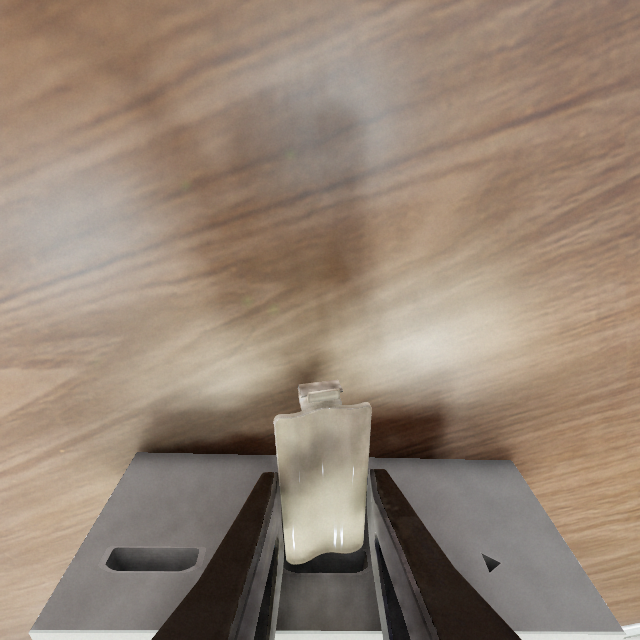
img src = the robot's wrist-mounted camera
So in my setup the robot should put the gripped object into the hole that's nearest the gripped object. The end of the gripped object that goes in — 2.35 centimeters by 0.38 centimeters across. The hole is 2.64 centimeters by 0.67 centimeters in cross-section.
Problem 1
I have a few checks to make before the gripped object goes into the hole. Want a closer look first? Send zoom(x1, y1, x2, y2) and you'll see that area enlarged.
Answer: zoom(200, 350, 460, 610)
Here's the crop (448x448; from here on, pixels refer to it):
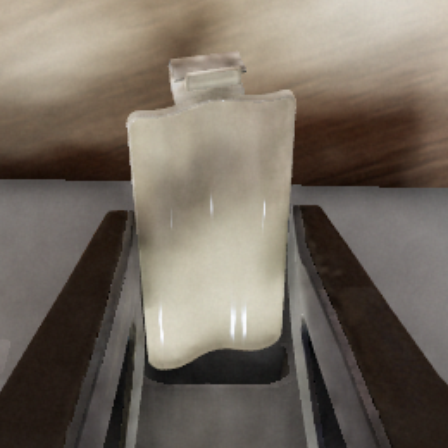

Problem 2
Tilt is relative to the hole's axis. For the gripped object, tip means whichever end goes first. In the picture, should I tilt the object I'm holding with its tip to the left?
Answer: Yes

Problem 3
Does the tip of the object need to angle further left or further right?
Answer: Further left

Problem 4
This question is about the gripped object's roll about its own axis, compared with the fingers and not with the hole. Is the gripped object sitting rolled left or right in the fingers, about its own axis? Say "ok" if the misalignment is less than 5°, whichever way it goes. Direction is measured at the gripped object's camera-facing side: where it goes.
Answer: right

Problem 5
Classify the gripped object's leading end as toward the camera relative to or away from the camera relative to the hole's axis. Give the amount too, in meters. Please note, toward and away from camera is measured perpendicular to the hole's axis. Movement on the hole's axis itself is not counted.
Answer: 0.0000 m

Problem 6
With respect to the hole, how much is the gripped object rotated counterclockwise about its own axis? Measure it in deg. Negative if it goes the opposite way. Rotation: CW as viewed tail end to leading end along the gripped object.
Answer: +10

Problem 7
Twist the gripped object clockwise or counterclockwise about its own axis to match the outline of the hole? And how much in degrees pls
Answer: clockwise, 10°

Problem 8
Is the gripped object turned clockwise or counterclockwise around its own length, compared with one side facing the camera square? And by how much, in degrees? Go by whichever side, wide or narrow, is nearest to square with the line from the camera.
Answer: counterclockwise, 12°

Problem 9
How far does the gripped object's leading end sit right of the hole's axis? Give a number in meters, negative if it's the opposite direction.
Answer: 0.0000

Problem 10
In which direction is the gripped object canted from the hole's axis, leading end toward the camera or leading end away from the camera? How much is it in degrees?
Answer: 0°
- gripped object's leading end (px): (215, 354)
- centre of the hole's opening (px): (214, 363)
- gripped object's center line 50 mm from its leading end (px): (213, 136)
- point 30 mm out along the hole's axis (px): (225, 247)
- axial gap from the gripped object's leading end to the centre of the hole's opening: 0.0026 m
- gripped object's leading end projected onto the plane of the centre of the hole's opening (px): (214, 363)
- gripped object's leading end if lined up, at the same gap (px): (215, 354)
